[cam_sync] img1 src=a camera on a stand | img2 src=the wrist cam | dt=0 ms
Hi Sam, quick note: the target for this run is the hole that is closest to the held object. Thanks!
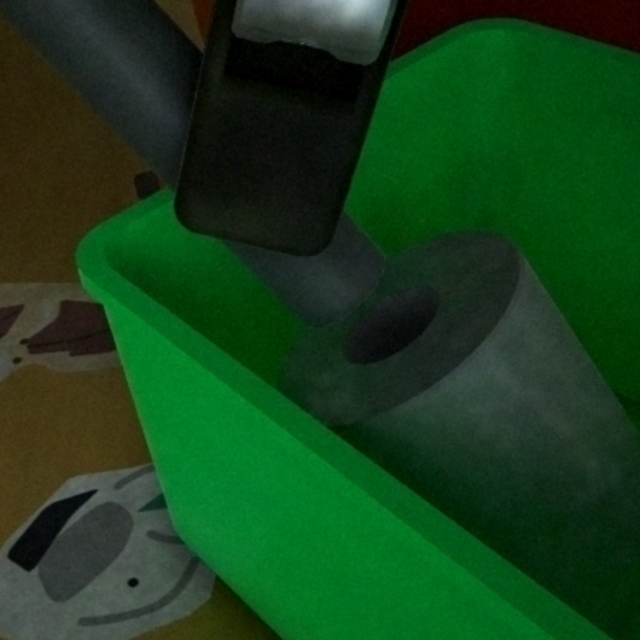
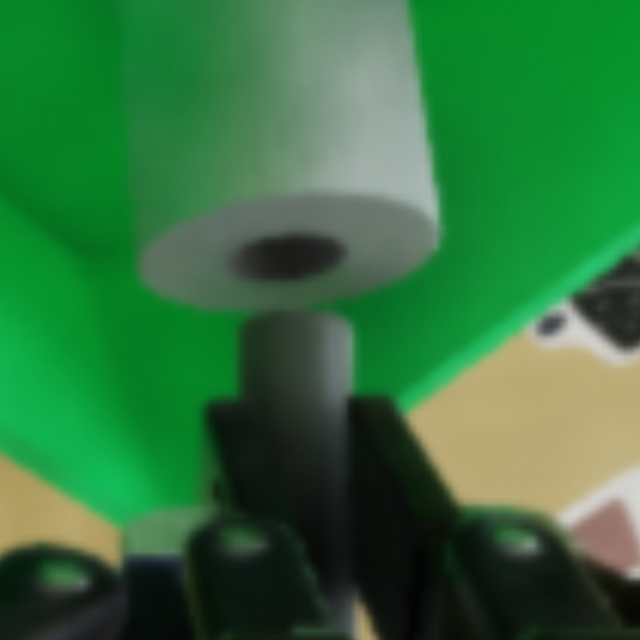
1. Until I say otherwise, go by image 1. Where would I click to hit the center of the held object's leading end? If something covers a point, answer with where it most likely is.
[347, 294]
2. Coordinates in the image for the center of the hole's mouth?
[389, 324]
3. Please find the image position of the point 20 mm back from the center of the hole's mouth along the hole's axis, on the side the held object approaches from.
[315, 227]
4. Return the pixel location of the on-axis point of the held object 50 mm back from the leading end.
[108, 41]
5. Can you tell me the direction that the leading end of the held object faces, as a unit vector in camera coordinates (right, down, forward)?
[0.70, 0.65, 0.29]
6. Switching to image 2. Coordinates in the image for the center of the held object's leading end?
[292, 319]
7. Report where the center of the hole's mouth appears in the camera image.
[286, 259]
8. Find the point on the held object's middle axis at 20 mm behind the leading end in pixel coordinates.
[294, 461]
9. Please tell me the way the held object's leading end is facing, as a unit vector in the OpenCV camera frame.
[0.01, -0.98, 0.18]
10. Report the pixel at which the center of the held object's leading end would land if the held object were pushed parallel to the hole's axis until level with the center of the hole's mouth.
[287, 264]
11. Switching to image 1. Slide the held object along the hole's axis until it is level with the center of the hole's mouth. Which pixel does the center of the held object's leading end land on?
[377, 333]
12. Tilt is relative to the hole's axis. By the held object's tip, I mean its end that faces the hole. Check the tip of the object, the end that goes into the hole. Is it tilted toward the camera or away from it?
Toward the camera
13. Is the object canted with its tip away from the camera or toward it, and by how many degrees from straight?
Tip toward the camera, 5°
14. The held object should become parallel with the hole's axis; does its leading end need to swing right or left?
left
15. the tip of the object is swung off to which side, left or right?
right
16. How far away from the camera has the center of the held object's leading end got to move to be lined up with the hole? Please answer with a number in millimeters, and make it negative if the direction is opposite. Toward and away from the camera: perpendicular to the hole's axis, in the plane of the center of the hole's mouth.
0.0
